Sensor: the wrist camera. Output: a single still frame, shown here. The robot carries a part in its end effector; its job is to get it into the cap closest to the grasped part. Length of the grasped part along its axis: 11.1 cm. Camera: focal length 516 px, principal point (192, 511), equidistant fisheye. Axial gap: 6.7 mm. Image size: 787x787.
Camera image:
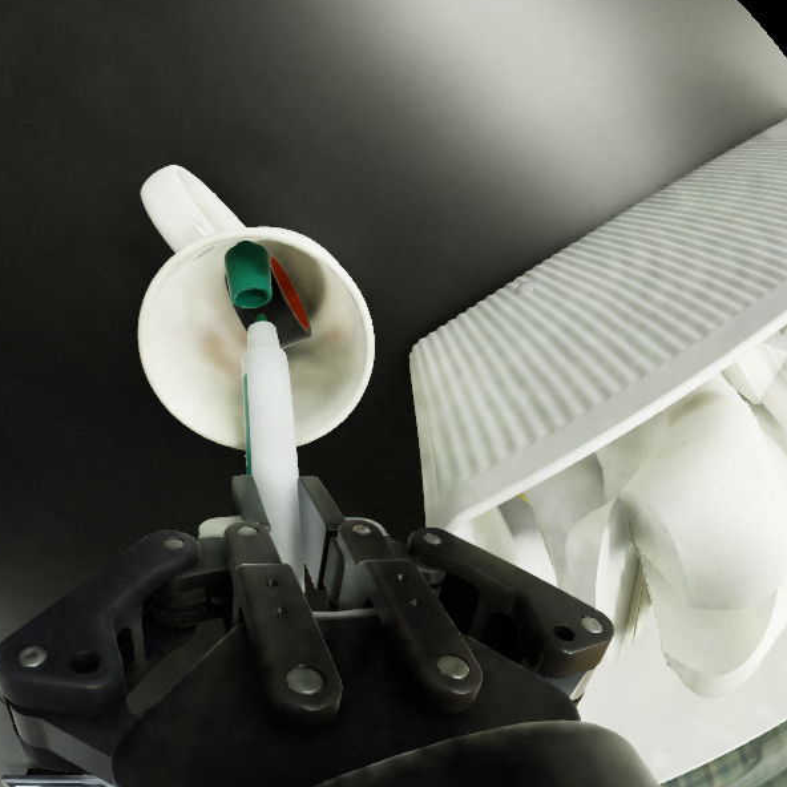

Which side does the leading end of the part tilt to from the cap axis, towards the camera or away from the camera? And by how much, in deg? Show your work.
Leading end at (260, 315)
50 mm back along its center line: (269, 423)
If it were straight, that would be at (269, 430)
The difference has a component of 5.8 px towards the camera
At about 0.91 px/mm, that's 5.8 / 0.91 = 6.4 mm
Its back end leans asin(6.4 / 50) = 7° that way, so its leading end points away from the camera
So: 7° away
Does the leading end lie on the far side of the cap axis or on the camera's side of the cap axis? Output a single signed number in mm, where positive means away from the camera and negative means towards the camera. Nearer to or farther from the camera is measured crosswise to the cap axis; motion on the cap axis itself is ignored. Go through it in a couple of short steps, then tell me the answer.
Leading end at (260, 315), cap at (251, 298)
Gap along the axis ≈ 6.7 mm
Pushed straight in, it lands at (259, 302)
Its miss has a component of 4.3 px away from the camera
Scale that way ≈ 1.33 px/mm
Offset = 4.3 / 1.33 = 3.2 mm
So: 3.2
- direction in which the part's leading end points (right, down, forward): [0.00, -0.95, 0.30]
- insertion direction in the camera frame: [-0.02, -0.98, 0.18]
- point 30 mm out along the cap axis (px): (256, 362)
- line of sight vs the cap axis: 56°
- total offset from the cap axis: 4.5 mm
